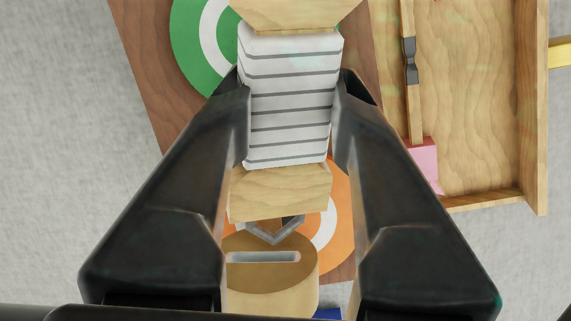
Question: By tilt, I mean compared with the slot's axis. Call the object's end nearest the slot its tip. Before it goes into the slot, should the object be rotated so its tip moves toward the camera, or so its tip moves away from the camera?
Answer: It should be rotated so its tip moves toward the camera.
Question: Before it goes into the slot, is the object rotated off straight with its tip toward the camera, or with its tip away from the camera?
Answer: It's rotated with its tip away from the camera.
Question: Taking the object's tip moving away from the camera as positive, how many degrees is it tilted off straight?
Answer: 12.6°
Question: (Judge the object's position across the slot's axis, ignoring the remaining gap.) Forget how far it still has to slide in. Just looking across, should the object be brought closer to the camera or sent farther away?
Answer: closer
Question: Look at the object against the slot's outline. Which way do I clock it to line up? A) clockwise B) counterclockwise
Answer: A
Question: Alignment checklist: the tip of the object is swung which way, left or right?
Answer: left
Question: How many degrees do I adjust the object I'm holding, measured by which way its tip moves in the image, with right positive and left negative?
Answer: 5.1°
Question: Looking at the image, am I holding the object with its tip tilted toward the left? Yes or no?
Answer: Yes
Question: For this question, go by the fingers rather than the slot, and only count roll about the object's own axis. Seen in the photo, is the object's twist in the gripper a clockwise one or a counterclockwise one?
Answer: It's a counterclockwise twist.
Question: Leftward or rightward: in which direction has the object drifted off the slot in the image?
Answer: Rightward
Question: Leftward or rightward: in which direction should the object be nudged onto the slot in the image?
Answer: Leftward
